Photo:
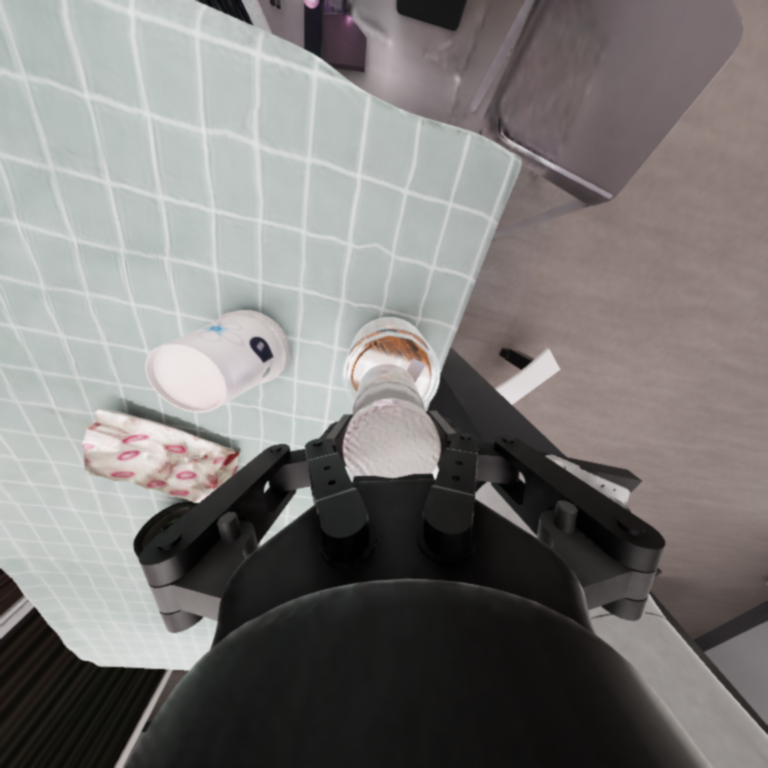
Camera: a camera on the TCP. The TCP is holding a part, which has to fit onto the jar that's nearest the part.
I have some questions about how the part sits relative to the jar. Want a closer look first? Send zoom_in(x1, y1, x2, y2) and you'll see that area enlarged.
zoom_in(340, 360, 480, 500)
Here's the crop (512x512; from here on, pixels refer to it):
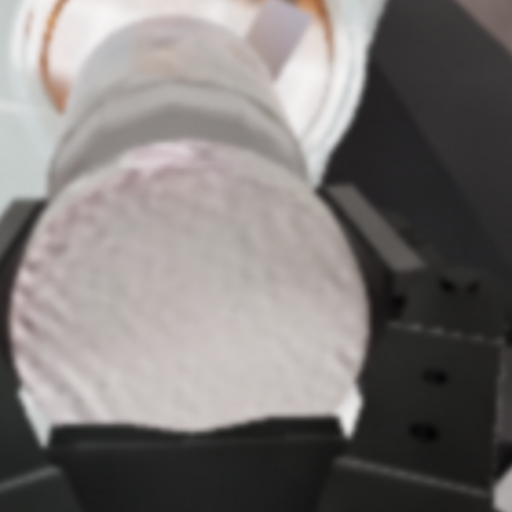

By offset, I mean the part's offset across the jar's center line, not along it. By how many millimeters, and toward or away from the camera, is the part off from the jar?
3.1 mm away from the camera.

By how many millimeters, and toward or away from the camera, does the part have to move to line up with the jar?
3.1 mm toward the camera.

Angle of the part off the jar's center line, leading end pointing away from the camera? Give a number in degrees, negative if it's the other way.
8

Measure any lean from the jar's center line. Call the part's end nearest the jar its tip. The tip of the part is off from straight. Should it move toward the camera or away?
toward
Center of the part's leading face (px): (186, 296)
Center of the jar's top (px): (179, 224)
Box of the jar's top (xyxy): [45, 105, 313, 328]
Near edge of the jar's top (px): (170, 102)
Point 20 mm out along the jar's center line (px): (185, 297)
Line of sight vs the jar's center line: 35°
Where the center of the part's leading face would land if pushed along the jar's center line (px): (182, 238)
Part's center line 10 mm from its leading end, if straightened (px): (190, 339)
